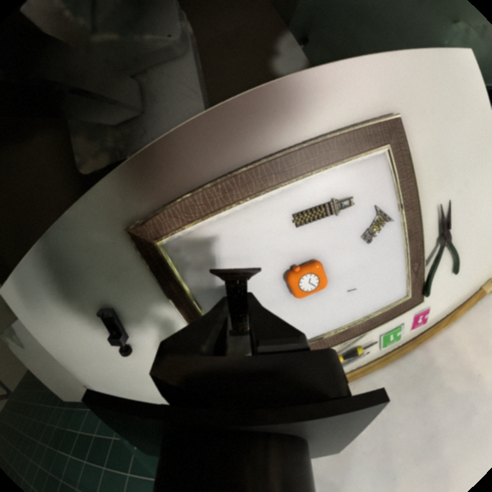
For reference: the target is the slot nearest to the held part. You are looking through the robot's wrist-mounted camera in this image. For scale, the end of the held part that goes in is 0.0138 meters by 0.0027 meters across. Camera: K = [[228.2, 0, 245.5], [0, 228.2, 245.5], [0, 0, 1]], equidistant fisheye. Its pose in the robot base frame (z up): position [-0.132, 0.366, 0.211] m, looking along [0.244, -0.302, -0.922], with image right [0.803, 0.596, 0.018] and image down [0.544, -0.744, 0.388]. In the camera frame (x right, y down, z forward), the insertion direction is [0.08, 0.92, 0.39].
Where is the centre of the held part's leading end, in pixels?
(240, 331)
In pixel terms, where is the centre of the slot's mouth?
(237, 332)
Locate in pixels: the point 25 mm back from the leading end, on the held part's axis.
(238, 306)
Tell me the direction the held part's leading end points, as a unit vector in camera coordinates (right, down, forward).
[0.05, 0.92, 0.39]
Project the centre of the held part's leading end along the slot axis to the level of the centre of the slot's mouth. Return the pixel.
(240, 334)
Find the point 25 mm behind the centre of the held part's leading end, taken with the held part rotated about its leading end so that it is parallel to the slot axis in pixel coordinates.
(237, 306)
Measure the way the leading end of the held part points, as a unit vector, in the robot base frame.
[0.63, -0.77, 0.00]
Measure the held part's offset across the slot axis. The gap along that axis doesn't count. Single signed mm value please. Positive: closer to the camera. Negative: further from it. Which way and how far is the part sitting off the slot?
2.3
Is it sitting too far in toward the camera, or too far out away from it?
Too far in toward the camera
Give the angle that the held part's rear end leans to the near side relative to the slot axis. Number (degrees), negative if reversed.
0
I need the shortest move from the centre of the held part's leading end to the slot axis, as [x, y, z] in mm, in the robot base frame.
[-1.8, -1.6, -2.1]
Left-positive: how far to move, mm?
2.2 mm
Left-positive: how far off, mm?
-2.2 mm
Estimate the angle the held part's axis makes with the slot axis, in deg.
2
